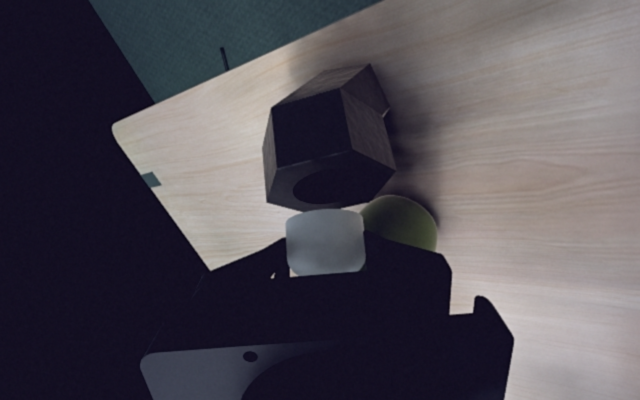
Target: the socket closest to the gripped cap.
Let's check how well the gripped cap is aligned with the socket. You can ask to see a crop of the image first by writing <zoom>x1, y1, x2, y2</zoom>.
<zoom>210, 70, 420, 280</zoom>
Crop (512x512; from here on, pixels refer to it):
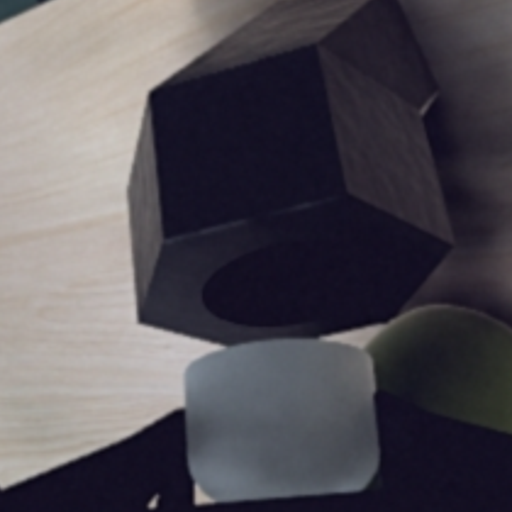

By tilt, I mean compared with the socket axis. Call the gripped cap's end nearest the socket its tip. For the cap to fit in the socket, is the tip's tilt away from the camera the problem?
No

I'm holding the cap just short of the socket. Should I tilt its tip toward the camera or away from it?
Away from the camera.

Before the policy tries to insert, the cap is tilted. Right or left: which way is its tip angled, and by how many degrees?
Right, 5 degrees

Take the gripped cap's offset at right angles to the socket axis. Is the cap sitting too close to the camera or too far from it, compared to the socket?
Too close
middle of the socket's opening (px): [291, 287]
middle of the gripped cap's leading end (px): [278, 369]
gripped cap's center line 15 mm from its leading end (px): [282, 433]
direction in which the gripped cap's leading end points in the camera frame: [-0.06, -0.93, 0.36]
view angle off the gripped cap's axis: 72 deg
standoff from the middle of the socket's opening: 24 mm
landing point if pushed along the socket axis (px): [264, 277]
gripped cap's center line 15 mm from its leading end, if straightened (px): [287, 431]
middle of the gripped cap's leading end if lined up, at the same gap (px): [306, 377]
